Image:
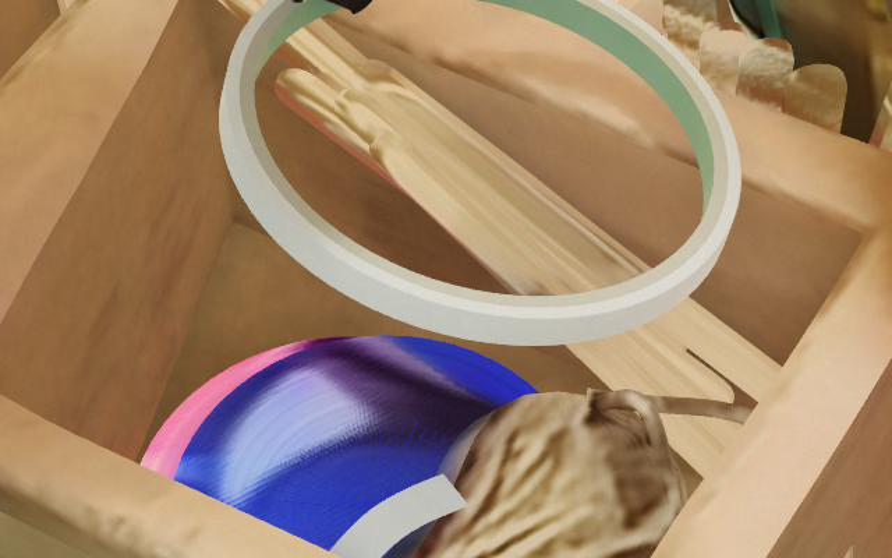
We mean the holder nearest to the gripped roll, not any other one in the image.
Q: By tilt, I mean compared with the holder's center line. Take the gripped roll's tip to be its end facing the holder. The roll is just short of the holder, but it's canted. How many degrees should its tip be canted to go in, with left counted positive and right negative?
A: -16°

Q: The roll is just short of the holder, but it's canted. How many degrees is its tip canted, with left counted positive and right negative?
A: +16°

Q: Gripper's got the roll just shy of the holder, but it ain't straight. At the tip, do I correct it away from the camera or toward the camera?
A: Away

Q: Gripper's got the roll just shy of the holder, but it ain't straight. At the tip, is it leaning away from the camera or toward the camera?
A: Toward

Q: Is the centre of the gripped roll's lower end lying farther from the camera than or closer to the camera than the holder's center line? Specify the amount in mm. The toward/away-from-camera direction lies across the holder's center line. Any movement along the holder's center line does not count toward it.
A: 5 mm farther

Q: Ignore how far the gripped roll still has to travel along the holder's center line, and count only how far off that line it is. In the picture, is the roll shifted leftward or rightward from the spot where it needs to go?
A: It's shifted rightward.
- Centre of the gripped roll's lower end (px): (477, 153)
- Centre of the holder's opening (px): (396, 282)
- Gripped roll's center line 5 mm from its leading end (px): (484, 130)
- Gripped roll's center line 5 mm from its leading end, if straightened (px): (476, 133)
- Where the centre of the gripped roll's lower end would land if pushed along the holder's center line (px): (485, 250)
